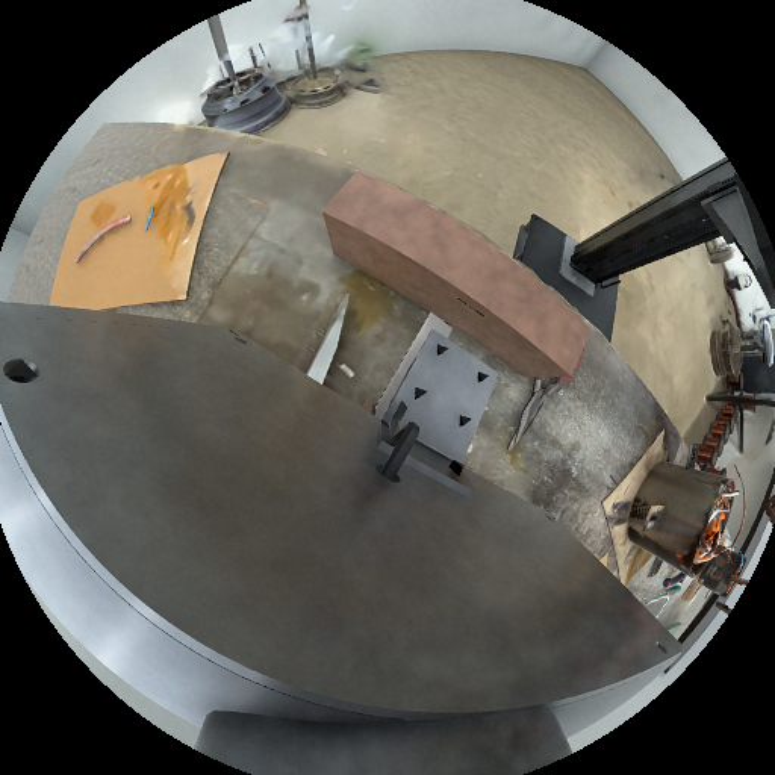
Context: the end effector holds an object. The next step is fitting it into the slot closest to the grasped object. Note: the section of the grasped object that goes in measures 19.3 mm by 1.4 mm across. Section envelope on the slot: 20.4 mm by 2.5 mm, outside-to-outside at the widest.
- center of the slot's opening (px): [471, 307]
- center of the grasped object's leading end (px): [441, 320]
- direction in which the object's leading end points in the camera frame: [0.52, -0.85, -0.02]
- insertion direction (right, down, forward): [0.52, -0.85, 0.01]
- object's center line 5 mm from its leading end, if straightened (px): [438, 326]
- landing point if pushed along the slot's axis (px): [454, 299]
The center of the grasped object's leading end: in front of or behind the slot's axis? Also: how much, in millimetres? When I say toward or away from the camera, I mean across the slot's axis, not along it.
Hard to tell from this view: somewhere between 4.0 mm in front and 7.0 mm behind. I'd look again from closer, or from another side.
